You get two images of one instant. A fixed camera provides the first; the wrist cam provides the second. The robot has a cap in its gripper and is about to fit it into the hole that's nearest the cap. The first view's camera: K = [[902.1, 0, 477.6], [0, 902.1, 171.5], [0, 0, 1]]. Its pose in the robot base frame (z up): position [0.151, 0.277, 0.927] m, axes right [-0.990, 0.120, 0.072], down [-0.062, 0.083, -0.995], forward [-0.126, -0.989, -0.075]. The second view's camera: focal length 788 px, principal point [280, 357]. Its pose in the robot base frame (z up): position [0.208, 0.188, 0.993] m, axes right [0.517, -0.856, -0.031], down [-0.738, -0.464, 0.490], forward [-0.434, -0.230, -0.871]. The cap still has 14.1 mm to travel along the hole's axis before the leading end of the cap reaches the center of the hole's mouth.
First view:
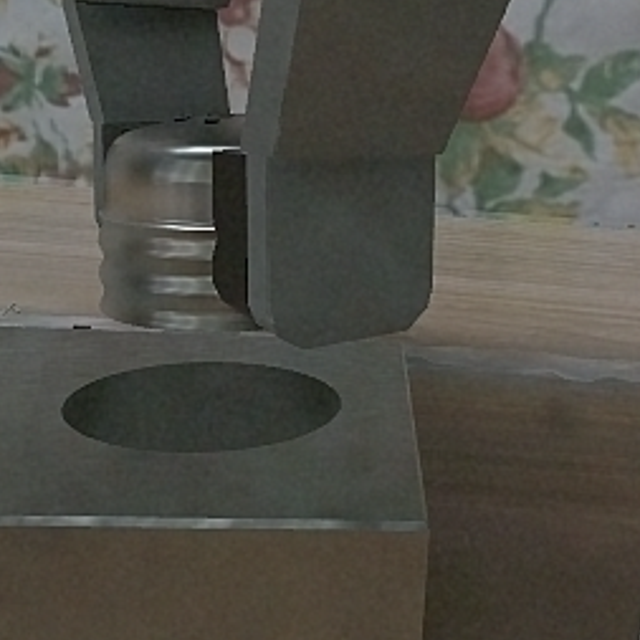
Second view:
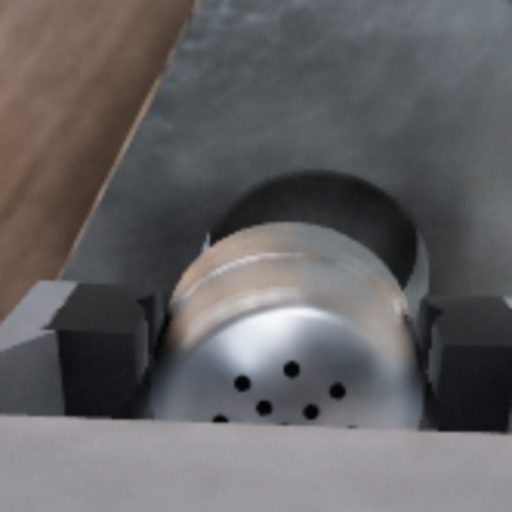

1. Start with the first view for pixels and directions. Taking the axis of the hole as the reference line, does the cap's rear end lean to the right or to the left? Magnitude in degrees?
4° left

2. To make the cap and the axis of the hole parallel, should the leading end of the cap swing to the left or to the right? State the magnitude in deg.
4° left

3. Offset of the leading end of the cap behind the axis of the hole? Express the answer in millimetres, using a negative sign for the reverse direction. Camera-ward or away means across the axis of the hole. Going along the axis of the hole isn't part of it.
-2.1

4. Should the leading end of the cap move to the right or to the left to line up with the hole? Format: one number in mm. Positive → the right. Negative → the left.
-3.6

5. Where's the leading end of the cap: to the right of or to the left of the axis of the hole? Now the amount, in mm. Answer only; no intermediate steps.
3.6 mm right

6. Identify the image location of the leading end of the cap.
[242, 295]

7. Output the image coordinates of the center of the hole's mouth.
[207, 400]

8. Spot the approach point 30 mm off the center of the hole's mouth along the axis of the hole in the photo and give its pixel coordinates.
[219, 164]

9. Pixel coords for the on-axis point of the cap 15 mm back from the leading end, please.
[240, 174]

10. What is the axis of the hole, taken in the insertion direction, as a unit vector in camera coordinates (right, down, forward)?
[-0.07, 0.99, 0.07]

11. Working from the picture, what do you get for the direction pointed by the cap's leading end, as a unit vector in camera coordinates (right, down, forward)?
[-0.02, 0.99, 0.10]

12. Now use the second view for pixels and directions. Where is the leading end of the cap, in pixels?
[288, 342]

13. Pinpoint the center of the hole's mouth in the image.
[313, 282]

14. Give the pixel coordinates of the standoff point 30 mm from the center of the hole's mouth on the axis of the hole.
[314, 391]

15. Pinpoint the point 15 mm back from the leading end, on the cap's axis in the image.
[286, 397]

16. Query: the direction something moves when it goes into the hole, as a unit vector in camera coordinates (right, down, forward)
[0.03, -0.49, 0.87]

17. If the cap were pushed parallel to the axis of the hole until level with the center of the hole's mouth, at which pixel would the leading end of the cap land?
[290, 297]

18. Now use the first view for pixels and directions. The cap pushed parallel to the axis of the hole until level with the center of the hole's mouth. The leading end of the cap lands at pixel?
[236, 406]

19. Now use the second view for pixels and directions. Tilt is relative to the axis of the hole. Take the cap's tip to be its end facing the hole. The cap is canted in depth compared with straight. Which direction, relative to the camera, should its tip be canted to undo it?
Toward the camera

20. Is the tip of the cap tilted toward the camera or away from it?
away
